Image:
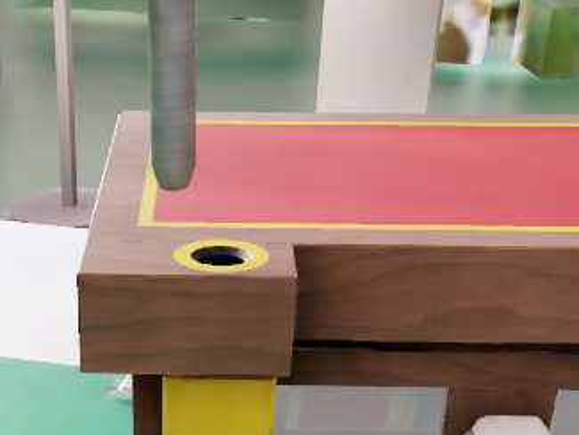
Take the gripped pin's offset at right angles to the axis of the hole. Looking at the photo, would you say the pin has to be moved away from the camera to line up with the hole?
No
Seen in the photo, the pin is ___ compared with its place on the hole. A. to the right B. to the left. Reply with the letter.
B
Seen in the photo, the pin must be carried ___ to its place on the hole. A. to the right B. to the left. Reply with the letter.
A
